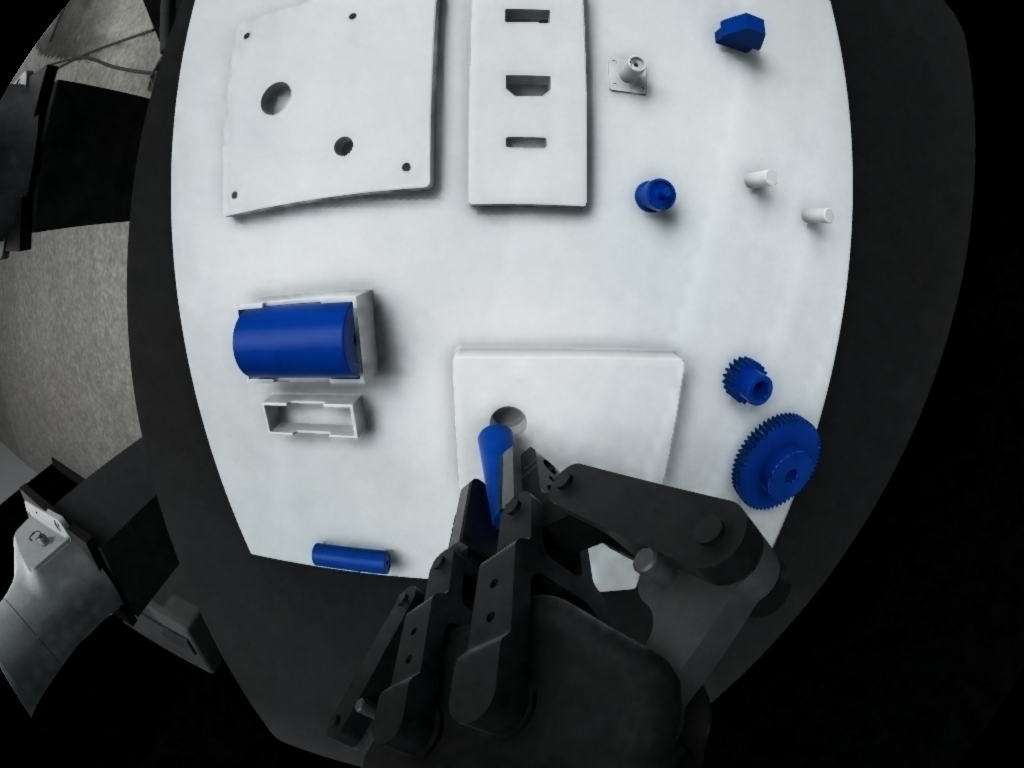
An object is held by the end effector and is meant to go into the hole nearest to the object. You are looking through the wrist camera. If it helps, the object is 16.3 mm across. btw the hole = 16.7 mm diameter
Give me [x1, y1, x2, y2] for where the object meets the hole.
[450, 390, 550, 490]
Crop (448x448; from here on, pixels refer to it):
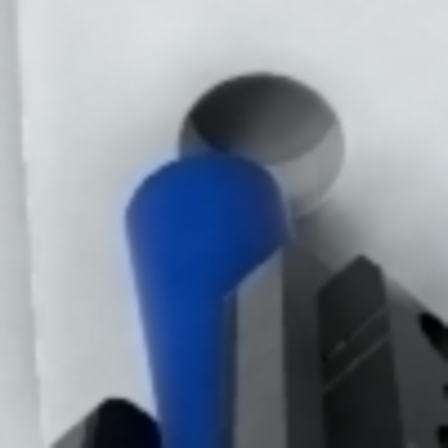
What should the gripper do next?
Swing the object's tail end 10° to the left and 9° nearer to the camera, pivoting on its leading end. Move the object 5.4 mm to the right and 4.9 mm nearer to the camera. Then slide it straight in.
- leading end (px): (205, 216)
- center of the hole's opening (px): (261, 150)
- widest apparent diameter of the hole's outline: 166 px
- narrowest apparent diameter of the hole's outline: 148 px
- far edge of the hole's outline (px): (258, 223)
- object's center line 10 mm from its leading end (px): (219, 278)
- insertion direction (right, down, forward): [0.00, -0.35, 0.94]
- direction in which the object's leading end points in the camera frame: [-0.17, -0.49, 0.86]
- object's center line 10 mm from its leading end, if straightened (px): (201, 265)
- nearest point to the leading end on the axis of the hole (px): (261, 175)
